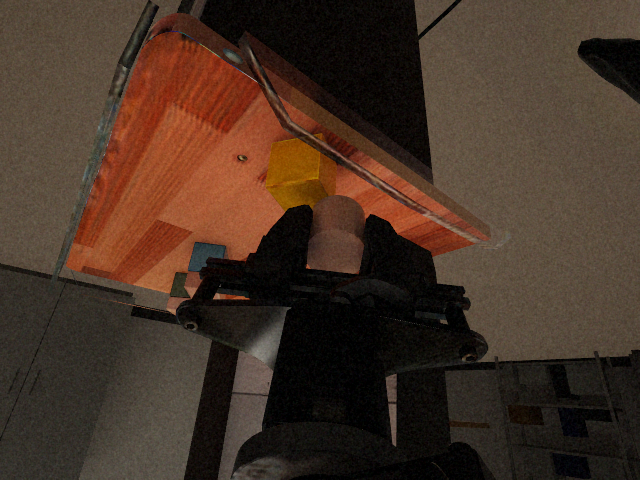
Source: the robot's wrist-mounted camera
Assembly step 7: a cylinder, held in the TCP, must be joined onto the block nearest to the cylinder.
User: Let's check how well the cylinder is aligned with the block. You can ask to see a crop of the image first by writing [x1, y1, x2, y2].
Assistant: [230, 160, 470, 400]
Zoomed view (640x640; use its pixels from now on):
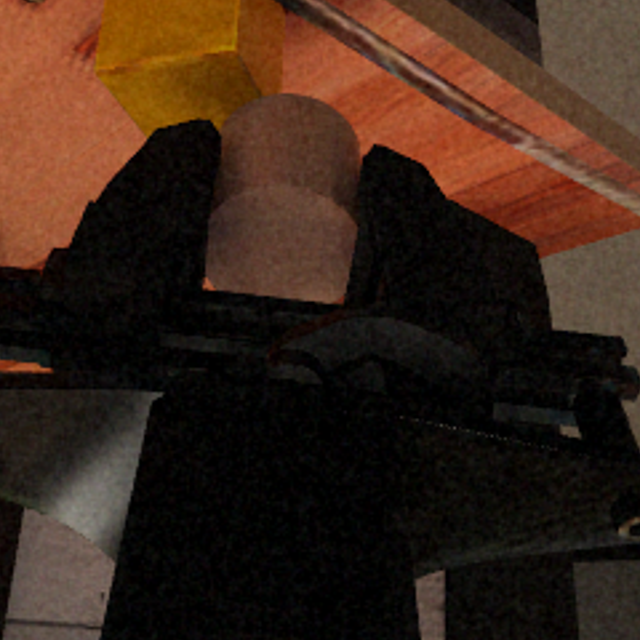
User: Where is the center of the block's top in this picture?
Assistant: [189, 102]
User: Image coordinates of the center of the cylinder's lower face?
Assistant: [286, 156]
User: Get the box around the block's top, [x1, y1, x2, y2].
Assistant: [91, 50, 281, 145]
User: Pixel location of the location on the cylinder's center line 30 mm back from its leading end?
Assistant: [280, 254]
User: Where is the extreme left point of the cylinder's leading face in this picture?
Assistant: [213, 149]
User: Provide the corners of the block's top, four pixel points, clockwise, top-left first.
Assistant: [91, 72], [236, 50], [281, 130], [150, 145]
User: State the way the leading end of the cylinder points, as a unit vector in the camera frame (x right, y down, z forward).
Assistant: [0.08, -0.60, 0.80]
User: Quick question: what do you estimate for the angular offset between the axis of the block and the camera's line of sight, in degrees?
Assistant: 57 degrees
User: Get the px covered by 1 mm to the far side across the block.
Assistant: 2.8
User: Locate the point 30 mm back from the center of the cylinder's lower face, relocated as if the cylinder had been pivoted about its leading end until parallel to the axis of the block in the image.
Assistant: [279, 300]
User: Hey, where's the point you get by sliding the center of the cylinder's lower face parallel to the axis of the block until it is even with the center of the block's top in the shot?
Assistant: [288, 118]
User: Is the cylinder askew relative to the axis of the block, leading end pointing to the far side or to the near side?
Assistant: Far side
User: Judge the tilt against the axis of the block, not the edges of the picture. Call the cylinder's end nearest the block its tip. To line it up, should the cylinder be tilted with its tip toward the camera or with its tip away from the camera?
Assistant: Tilt it 27° with its tip toward the camera.
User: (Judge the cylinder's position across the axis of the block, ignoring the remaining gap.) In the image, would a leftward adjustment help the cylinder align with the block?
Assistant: Yes
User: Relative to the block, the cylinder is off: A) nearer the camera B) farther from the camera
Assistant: B
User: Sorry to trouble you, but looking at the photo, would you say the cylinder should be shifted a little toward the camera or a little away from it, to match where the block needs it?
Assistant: toward
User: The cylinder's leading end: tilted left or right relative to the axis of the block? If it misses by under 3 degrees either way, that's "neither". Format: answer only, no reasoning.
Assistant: neither
